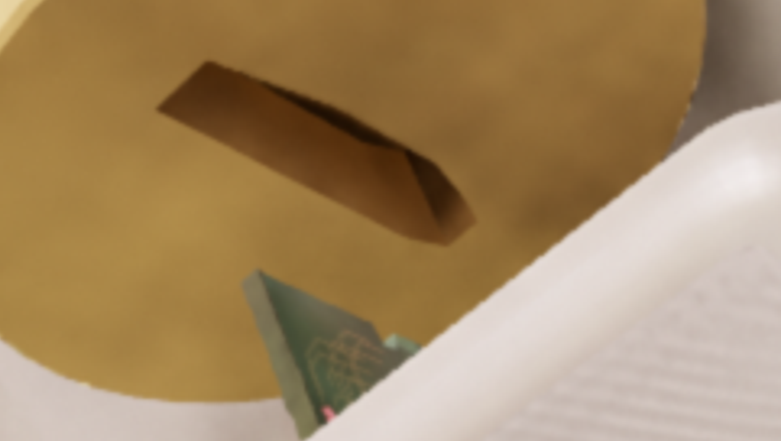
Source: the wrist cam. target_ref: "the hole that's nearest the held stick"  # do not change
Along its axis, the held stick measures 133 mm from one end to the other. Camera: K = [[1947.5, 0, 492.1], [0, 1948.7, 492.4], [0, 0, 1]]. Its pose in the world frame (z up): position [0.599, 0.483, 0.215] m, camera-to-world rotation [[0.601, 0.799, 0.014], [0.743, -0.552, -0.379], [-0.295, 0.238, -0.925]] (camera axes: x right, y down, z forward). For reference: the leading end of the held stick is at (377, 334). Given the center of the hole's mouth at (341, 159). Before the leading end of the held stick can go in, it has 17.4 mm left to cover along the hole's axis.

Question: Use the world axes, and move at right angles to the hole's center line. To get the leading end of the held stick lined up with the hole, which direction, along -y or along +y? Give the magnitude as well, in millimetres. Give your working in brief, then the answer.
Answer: Move right ≈ 3.0 mm, along [0.24, 0.90, -0.38]
Move to the far side ≈ 0.0 mm, along [0.47, -0.44, -0.76]
y: 3.0 × 0.9 + 0.0 × -0.44 = 2.7 mm
So: +y, 2.7 mm
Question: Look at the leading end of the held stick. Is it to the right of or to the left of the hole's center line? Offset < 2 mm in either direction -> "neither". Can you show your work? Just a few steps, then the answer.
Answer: Leading end at (377, 334), hole at (341, 159)
Gap along the axis ≈ 17.4 mm
Pushed straight in, it lands at (308, 173)
Its miss has a component of 35.9 px left
Scale that way ≈ 12.14 px/mm
Offset = 35.9 / 12.14 = 3.0 mm
So: left
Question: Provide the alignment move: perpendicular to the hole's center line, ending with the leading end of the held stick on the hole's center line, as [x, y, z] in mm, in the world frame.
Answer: [0.7, 2.6, -1.1]
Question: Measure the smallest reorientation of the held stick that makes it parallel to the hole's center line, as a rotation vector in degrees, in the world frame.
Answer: [0, -1, 0]
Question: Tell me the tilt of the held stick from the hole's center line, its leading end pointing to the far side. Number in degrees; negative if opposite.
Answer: -1
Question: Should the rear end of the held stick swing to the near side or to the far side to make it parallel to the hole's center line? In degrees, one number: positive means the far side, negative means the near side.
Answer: -1
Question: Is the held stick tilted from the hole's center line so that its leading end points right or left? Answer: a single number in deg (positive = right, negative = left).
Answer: 0
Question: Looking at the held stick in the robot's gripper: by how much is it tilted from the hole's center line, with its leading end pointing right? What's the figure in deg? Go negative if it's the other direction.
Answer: 0
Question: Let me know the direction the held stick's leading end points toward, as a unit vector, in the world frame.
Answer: [-0.85, 0.00, -0.52]
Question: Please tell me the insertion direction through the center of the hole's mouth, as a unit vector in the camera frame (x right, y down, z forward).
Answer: [-0.35, -0.80, 0.48]
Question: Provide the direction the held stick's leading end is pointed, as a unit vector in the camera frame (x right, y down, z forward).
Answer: [-0.36, -0.81, 0.47]
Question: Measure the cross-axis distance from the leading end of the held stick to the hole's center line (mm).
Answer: 3.0 mm
